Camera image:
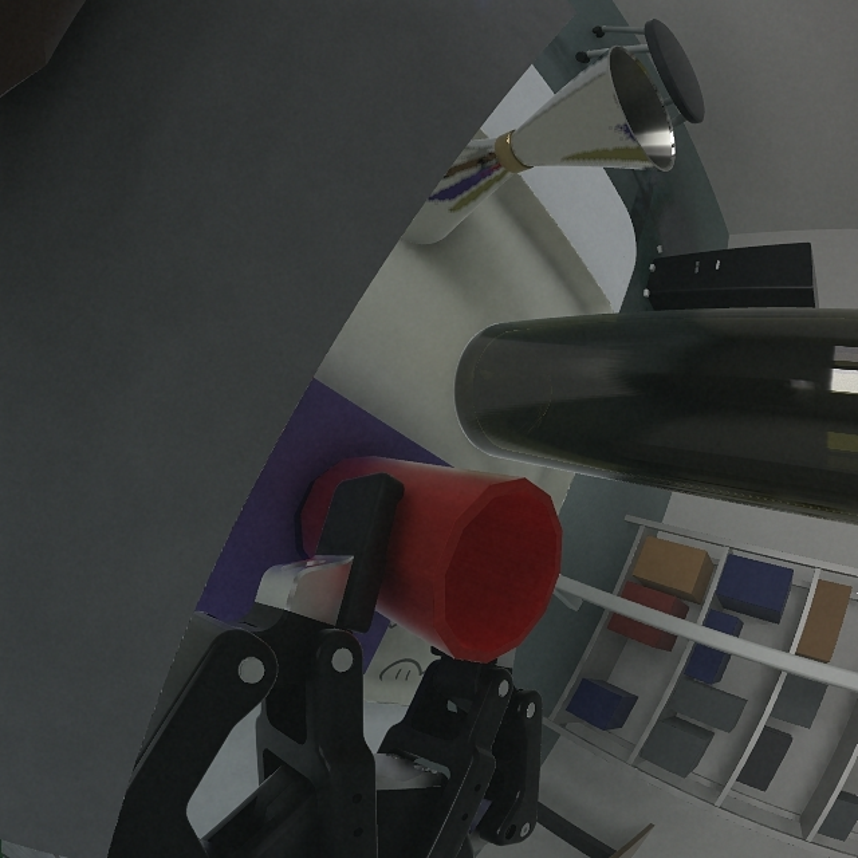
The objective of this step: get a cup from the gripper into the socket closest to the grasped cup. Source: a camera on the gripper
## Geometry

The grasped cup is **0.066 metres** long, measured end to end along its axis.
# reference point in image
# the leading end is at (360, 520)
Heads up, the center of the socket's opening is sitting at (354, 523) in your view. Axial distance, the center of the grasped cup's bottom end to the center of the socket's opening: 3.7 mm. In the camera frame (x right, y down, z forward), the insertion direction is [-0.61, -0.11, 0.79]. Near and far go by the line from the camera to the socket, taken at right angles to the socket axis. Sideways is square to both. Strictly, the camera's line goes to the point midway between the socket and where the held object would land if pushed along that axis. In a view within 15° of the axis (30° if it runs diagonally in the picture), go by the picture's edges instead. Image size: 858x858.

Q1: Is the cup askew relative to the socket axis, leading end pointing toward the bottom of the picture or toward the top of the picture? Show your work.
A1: Leading end at (360, 520)
50 mm back along its center line: (460, 558)
If it were straight, that would be at (456, 573)
The difference has a component of 15.0 px toward the top of the picture
At about 3.89 px/mm, that's 15.0 / 3.89 = 3.9 mm
Its back end leans asin(3.9 / 50) = 4° that way, so its leading end points toward the bottom of the picture
=> down
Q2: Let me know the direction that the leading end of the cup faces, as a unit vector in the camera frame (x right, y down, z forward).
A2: [-0.63, -0.03, 0.78]
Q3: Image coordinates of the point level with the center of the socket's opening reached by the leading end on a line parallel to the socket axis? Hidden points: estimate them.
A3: (355, 518)
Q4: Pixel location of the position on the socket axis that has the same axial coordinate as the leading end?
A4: (359, 526)
